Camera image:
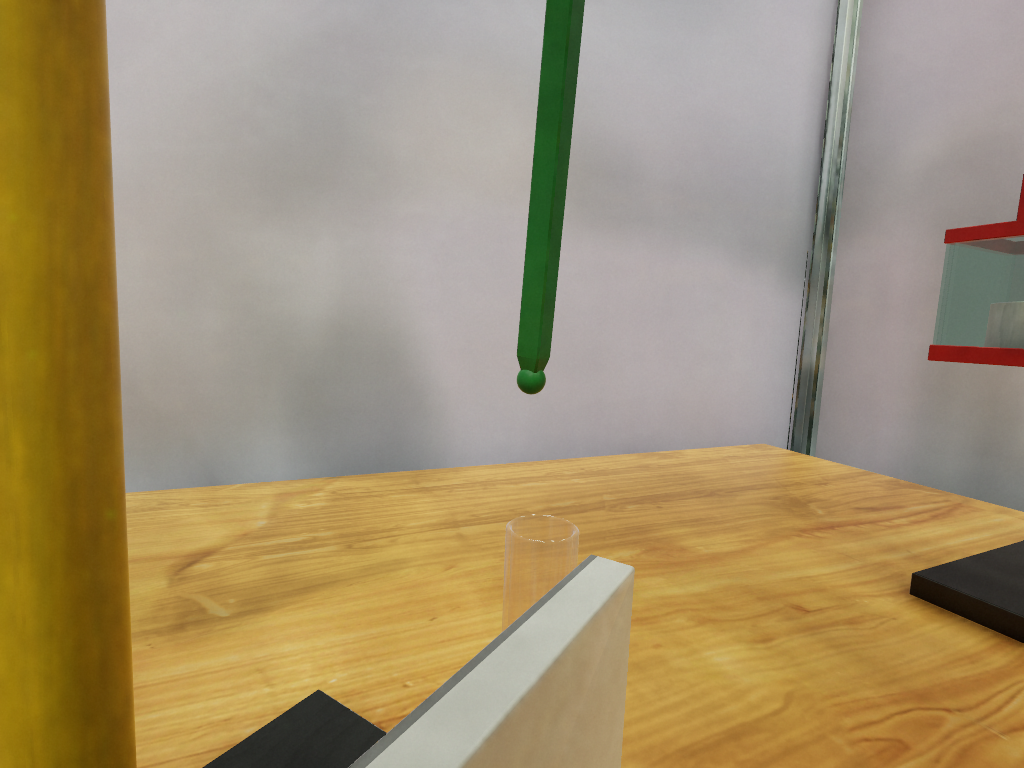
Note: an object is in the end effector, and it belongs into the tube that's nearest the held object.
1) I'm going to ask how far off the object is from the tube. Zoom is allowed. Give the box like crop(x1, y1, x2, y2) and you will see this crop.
crop(310, 170, 760, 620)
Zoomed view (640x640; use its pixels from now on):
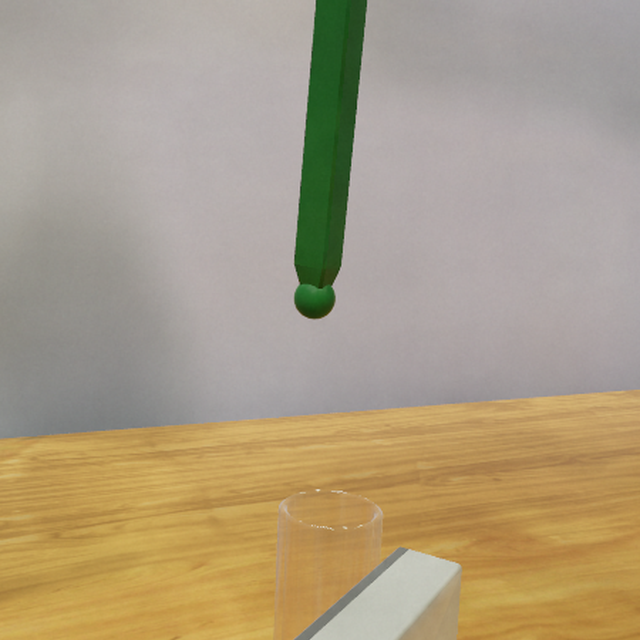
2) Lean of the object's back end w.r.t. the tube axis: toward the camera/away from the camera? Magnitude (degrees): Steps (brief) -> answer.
Bottom at [312, 318]
30 mm back along its center line: [338, 31]
If it were straight, that would be at [325, 37]
The difference has a component of 8.2 px toward the camera
At about 2.63 px/mm, that's 8.2 / 2.63 = 3.1 mm
Its back end leans asin(3.1 / 30) = 6° that way, so its bottom points away from the camera
Answer: 6° toward
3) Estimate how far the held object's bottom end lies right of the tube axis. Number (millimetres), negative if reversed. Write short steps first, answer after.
Bottom at [312, 318], tube at [330, 507]
Gap along the axis ≈ 23.6 mm
Pushed straight in, it lands at [303, 524]
Its miss has a component of 26.6 px left
Scale that way ≈ 8.54 px/mm
Offset = 26.6 / 8.54 = 3.1 mm
Answer: -3.1
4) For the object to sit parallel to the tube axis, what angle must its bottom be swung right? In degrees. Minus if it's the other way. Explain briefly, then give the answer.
Bottom at [312, 318]
30 mm back along its center line: [338, 31]
If it were straight, that would be at [325, 37]
The difference has a component of 13.2 px right
At about 9.68 px/mm, that's 13.2 / 9.68 = 1.4 mm
Its back end leans asin(1.4 / 30) = 3° that way, so its bottom points left
Answer: 3
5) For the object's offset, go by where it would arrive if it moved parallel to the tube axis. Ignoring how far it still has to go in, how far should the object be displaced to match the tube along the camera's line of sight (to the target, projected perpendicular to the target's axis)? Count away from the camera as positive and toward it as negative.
+5.5 mm
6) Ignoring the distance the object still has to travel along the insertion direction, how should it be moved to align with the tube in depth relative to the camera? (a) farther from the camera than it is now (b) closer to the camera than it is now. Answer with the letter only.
a
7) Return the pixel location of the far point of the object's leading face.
[313, 314]
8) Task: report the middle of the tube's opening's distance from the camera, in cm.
9.0 cm
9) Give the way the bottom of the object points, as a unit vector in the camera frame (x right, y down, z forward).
[-0.08, 0.97, 0.21]
